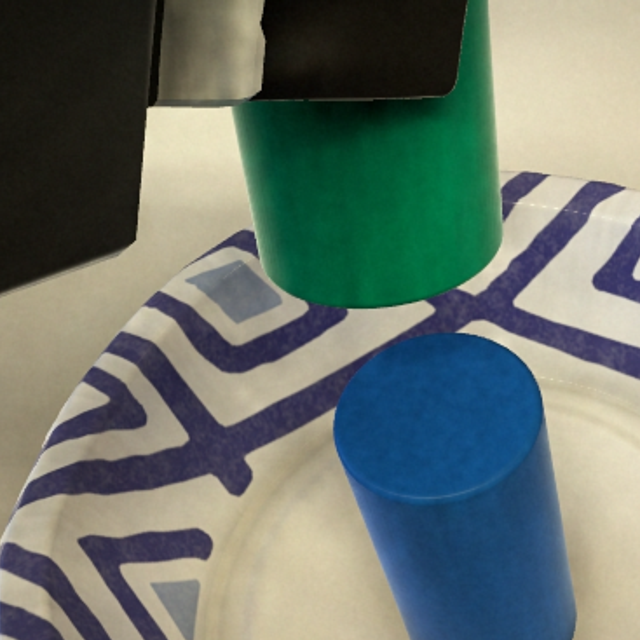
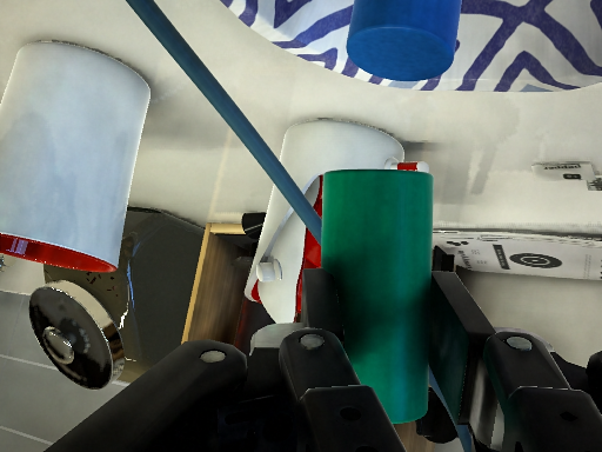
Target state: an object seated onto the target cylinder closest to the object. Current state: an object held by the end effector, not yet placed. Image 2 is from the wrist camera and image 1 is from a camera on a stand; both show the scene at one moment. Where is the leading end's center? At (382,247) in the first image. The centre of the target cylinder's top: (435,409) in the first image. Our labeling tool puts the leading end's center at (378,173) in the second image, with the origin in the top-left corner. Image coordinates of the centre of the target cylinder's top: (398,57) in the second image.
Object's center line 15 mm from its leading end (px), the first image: (366,128)
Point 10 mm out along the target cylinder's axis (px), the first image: (423,364)
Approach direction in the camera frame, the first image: [0.18, 0.63, 0.75]
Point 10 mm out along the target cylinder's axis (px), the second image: (393,91)
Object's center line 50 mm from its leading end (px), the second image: (373,367)
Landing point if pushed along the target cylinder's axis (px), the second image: (397,54)
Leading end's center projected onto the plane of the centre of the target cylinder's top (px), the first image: (428,420)
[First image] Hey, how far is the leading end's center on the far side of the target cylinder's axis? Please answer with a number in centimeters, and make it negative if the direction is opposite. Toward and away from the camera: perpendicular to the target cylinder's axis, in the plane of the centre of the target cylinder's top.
-0.14
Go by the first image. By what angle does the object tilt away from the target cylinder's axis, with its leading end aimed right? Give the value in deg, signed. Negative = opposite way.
-7
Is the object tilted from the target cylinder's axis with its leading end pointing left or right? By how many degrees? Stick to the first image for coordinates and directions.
Left, 7°
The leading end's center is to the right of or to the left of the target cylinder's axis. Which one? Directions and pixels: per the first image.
Left
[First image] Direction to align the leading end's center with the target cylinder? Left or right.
Right
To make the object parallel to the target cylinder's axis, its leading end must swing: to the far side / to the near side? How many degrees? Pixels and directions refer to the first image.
Far side, 15°
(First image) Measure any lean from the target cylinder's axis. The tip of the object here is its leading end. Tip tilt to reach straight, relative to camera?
15° away from the camera.
